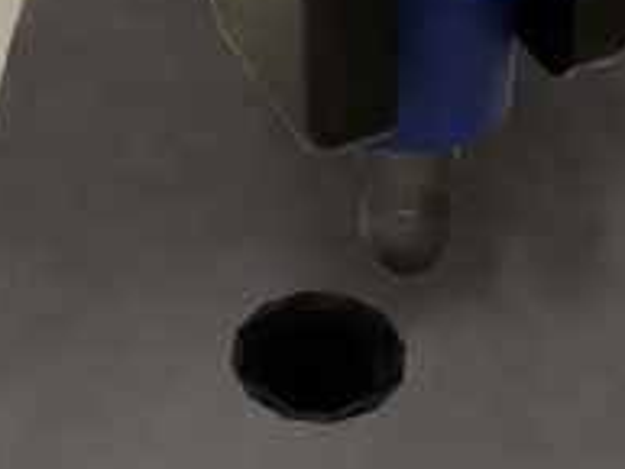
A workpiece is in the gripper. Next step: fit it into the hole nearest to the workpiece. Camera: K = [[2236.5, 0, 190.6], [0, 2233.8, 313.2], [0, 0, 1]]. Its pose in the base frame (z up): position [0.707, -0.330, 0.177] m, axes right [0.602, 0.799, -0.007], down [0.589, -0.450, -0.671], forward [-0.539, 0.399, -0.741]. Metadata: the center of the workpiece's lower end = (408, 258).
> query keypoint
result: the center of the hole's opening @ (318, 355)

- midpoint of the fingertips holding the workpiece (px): (418, 39)
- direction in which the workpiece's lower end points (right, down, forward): [0.06, 0.73, 0.68]
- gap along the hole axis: 7.6 mm
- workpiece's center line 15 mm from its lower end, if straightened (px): (420, 130)
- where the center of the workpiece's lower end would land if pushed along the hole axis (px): (402, 317)
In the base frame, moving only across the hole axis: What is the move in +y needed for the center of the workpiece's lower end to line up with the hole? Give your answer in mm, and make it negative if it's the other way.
-8.8
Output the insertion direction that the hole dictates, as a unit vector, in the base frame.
[0.00, 0.00, -1.00]
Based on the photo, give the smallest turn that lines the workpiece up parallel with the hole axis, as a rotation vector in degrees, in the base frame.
[1, 6, 0]
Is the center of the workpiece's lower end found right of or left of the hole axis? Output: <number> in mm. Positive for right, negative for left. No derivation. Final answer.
7.1
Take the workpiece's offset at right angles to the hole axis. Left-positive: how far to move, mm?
7.1 mm
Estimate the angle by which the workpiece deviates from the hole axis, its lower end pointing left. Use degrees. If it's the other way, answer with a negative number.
-3
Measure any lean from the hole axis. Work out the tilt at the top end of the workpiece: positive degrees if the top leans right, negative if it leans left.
-3°
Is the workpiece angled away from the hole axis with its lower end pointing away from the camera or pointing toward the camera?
toward
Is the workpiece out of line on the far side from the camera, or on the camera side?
On the far side from the camera, 5.2 mm.
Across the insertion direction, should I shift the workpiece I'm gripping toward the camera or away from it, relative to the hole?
I should shift it toward the camera.
